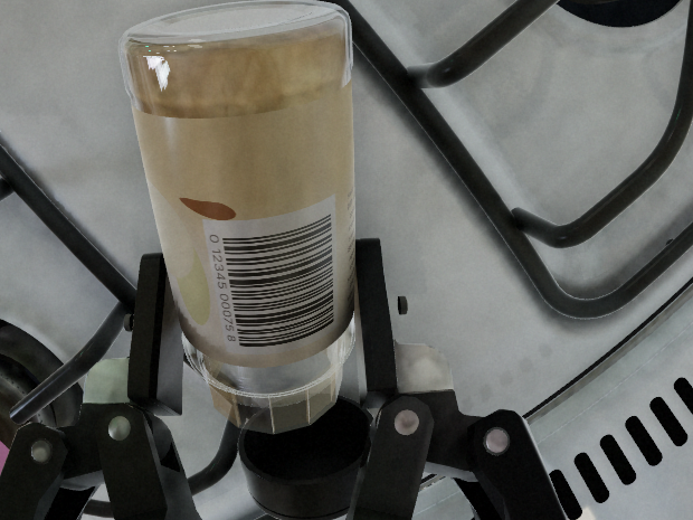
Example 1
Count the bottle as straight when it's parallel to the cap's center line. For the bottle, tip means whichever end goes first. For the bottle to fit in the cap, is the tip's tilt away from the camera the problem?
Yes
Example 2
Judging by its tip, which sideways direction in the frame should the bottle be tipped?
Right
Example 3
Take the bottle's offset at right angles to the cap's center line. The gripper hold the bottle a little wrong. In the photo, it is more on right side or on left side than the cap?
Left side
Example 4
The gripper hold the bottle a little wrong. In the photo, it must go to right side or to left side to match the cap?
Right side
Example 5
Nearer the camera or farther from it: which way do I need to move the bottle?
Farther from it.
